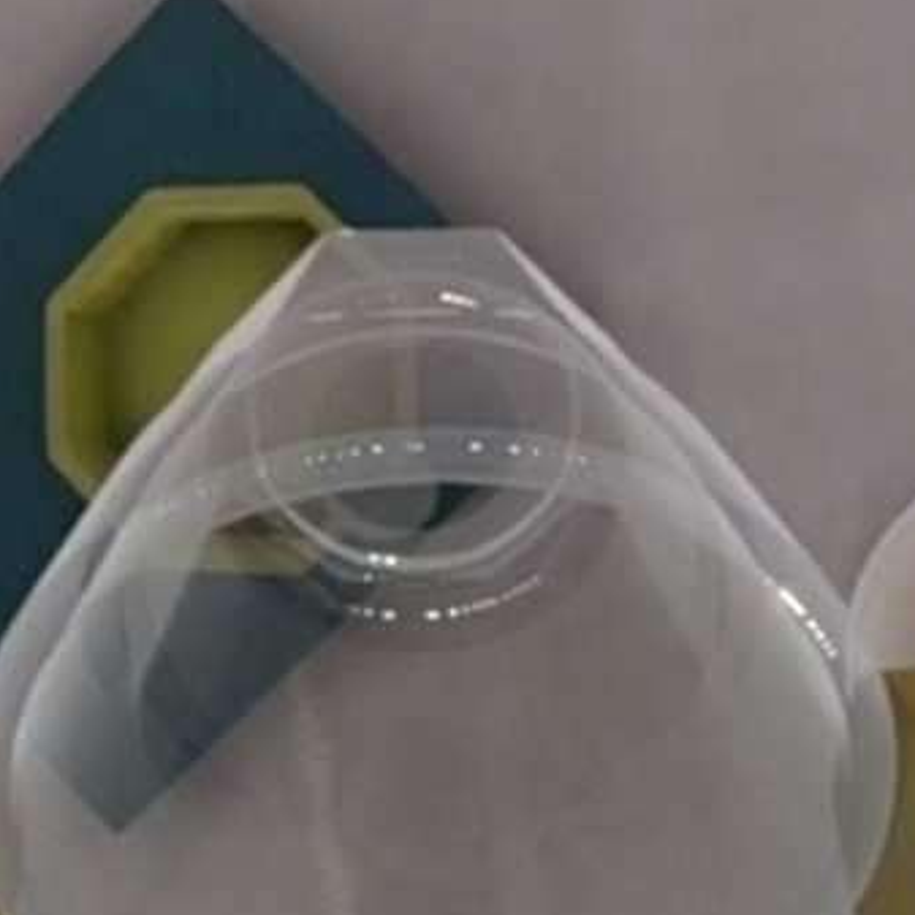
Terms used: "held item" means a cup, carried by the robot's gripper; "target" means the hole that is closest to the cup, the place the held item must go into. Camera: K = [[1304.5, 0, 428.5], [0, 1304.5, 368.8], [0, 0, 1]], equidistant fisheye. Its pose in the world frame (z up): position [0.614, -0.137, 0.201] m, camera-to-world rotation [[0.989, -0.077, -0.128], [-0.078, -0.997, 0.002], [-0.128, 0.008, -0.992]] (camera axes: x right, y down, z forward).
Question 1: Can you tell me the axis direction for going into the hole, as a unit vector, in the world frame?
[0.00, 0.00, -1.00]
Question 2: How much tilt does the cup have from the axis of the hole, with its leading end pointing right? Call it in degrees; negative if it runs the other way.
-8
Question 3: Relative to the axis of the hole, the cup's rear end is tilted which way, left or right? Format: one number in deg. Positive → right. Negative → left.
8
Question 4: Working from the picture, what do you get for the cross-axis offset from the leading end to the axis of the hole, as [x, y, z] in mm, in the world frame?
[-30.6, 5.7, 0.0]
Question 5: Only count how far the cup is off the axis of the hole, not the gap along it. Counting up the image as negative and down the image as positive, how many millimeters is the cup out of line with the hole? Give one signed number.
+3 mm
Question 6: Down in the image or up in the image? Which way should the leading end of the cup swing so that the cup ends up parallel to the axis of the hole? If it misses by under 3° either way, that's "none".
down
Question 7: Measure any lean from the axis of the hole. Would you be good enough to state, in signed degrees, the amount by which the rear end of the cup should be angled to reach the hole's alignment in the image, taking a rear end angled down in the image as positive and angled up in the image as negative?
-22°
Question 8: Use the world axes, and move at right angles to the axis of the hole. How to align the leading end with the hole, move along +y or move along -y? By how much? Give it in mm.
6 mm +y
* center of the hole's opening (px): (223, 379)
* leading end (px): (413, 413)
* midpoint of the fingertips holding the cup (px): (430, 731)
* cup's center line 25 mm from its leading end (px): (418, 521)
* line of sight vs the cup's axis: 25°
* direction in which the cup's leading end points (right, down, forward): [-0.03, -0.39, 0.92]
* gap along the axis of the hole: 28 mm
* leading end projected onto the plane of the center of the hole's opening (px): (443, 404)
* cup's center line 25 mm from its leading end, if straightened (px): (377, 424)
